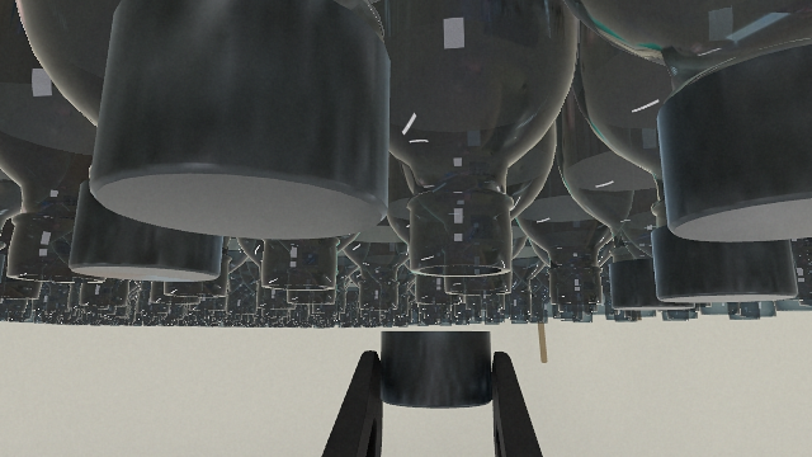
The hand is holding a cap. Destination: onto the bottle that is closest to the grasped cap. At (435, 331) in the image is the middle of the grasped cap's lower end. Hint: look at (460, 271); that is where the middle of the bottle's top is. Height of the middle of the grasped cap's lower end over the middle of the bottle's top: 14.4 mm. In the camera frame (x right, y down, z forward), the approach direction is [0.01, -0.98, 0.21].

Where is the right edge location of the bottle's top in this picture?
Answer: (511, 271)
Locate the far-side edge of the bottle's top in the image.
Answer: (459, 276)
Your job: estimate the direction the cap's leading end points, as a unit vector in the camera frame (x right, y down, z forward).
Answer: [0.00, -0.98, 0.21]
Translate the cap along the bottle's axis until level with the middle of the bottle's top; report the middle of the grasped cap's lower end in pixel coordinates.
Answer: (435, 275)
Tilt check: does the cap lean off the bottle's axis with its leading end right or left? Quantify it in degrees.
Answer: 0°
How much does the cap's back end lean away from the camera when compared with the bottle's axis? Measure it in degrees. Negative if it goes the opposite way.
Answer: 0
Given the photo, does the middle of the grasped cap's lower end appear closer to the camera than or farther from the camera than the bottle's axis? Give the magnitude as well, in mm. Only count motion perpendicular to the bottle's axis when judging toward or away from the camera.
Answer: Hard to tell from this view: somewhere between 5 mm farther and 16 mm farther. I'd look again from closer, or from another side.
